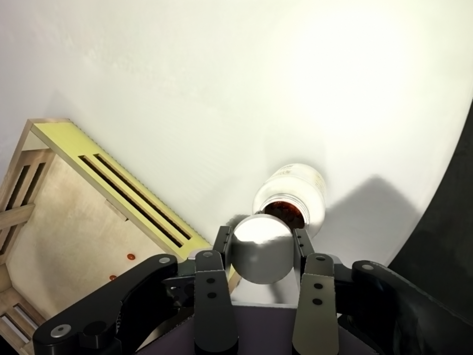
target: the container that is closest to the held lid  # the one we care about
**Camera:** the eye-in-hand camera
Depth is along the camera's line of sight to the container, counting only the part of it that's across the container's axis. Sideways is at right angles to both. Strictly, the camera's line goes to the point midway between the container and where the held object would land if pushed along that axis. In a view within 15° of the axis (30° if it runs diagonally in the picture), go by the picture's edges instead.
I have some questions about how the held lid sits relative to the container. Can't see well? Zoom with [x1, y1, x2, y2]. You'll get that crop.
[210, 180, 330, 300]
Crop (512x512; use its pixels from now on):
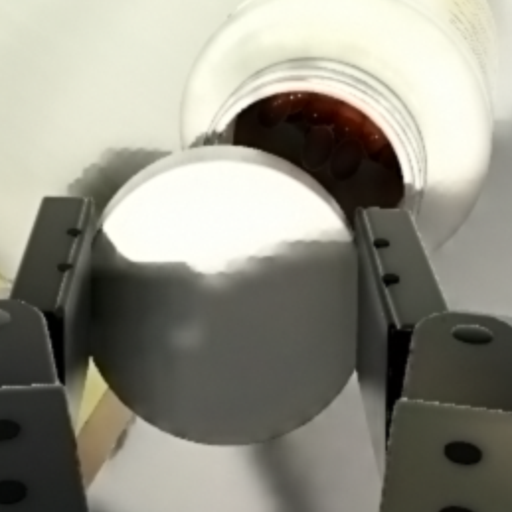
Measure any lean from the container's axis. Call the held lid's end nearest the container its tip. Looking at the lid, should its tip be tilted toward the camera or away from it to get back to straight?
toward
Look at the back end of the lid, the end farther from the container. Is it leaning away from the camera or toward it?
Toward it
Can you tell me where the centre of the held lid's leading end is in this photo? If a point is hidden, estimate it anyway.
(223, 282)
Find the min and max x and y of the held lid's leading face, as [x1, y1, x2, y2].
[85, 145, 362, 418]
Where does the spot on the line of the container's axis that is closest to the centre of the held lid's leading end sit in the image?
(270, 253)
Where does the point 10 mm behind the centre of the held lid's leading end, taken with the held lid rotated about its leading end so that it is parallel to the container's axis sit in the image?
(206, 312)
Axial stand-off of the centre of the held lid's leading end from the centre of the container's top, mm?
29 mm
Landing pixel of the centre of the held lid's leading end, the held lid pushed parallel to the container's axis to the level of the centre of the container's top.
(263, 210)
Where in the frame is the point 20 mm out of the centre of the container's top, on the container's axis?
(282, 229)
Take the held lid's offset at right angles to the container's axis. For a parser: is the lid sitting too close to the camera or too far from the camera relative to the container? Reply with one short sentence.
It is too far from the camera.
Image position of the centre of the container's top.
(305, 183)
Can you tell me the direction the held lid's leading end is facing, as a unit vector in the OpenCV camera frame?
[0.08, -0.04, 1.00]
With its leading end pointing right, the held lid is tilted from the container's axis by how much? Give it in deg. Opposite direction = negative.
-8
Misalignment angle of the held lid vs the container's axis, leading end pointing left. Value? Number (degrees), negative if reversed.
8
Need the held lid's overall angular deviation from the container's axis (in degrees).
17
